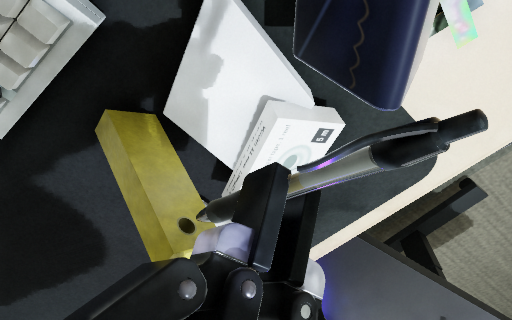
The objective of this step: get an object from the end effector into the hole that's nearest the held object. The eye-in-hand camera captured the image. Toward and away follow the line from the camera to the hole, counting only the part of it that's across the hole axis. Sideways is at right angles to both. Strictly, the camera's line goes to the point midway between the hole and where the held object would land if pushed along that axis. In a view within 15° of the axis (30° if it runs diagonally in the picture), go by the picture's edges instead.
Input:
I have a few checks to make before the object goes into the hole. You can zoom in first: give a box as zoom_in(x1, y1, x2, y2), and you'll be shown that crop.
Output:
zoom_in(150, 170, 250, 270)
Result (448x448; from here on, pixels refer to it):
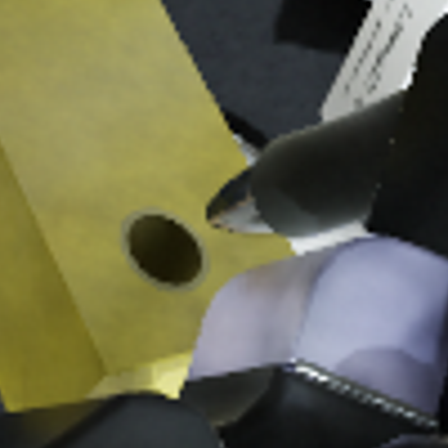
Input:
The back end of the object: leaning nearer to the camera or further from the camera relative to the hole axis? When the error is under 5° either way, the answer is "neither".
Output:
nearer
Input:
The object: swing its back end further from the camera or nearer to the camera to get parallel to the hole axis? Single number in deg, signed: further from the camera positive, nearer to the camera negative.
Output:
23
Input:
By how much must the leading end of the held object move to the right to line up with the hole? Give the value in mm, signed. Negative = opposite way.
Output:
-2.0
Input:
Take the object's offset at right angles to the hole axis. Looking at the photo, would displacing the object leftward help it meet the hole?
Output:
Yes
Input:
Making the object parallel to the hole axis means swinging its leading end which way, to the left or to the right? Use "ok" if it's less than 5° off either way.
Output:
right
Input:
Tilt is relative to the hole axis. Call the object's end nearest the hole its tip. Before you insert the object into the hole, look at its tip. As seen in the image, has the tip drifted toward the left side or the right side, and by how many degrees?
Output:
The left side, 14 degrees
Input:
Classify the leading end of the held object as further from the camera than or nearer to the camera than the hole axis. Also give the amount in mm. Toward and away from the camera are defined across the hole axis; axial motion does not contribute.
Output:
further, 3.3 mm
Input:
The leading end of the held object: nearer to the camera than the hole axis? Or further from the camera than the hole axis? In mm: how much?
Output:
further, 3.3 mm
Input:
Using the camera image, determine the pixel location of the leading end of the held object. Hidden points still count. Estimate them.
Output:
[219, 213]
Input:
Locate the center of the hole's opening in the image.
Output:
[165, 249]
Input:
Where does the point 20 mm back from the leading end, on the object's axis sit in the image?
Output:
[305, 183]
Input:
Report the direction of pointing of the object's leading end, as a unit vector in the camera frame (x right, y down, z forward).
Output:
[-0.58, 0.28, 0.77]
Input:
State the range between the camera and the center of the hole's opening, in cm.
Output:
19.8 cm
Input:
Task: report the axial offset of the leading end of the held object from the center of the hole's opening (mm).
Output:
6.6 mm
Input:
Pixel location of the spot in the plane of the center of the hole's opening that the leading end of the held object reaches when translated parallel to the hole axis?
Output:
[191, 245]
